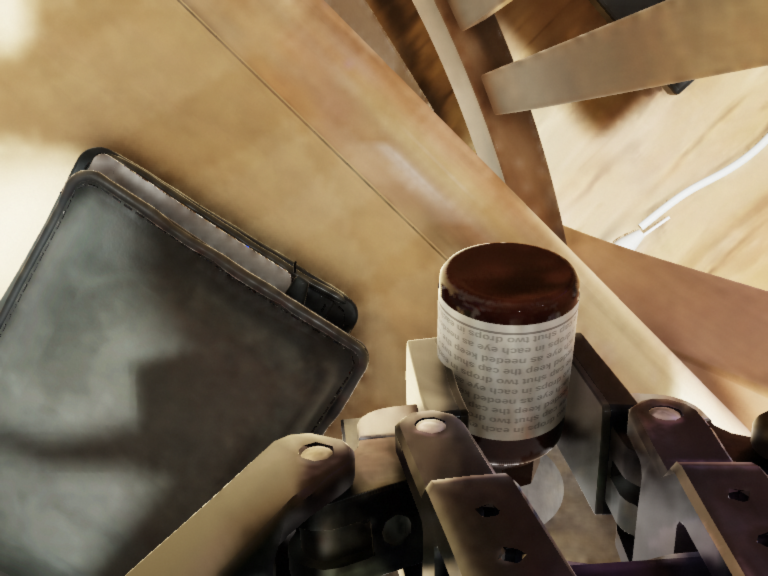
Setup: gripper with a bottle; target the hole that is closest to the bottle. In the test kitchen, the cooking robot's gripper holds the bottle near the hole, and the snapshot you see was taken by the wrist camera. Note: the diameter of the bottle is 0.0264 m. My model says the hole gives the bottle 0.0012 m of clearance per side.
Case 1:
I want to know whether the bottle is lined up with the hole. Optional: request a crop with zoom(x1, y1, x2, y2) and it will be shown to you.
zoom(250, 116, 710, 576)
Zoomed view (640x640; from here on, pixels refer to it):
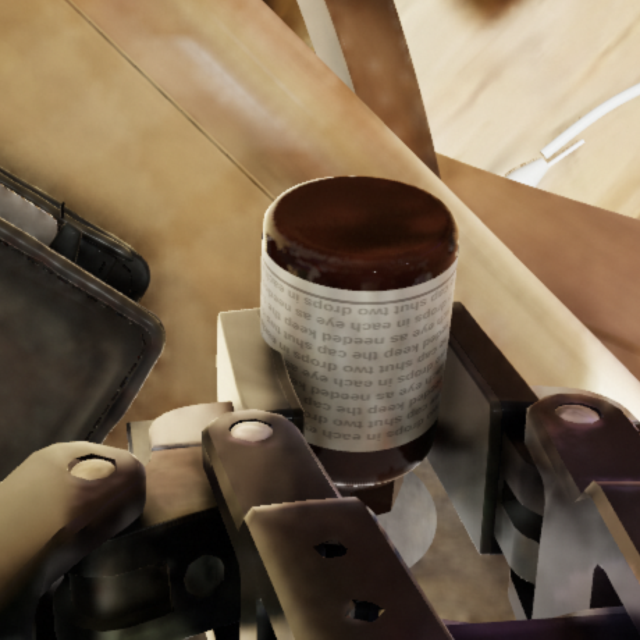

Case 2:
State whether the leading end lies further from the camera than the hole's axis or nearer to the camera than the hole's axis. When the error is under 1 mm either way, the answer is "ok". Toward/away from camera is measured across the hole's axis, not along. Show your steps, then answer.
Leading end at (343, 481), hole at (340, 508)
Gap along the axis ≈ 2.5 mm
Pushed straight in, it lands at (342, 493)
Its miss has a component of 15.7 px further from the camera
Scale that way ≈ 4.76 px/mm
Offset = 15.7 / 4.76 = 3.3 mm
=> further

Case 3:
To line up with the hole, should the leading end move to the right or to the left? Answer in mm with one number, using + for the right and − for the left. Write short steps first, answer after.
Leading end at (343, 481), hole at (340, 508)
Gap along the axis ≈ 2.5 mm
Pushed straight in, it lands at (342, 493)
Its miss has a component of 0.4 px to the right
Scale that way ≈ 6.55 px/mm
Offset = 0.4 / 6.55 = 0.1 mm
=> -0.1

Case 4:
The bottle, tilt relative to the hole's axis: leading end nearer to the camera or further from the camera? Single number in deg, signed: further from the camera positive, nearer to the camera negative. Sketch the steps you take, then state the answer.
If it were straight, the bottle would be seen about 45° from end-on
It's seen about 48° from end-on
Its rear end leans 48 - 45 = 3° further from the camera, so its leading end points nearer to the camera
=> -3

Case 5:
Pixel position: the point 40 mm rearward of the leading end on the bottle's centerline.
(358, 259)

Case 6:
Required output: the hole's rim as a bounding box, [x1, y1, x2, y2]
[247, 443, 436, 583]

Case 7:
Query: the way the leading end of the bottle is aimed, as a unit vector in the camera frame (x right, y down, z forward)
[0.02, 0.87, 0.50]

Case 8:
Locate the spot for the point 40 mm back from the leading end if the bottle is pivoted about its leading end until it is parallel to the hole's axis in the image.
(359, 268)

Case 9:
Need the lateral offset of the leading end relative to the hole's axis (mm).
3.3 mm
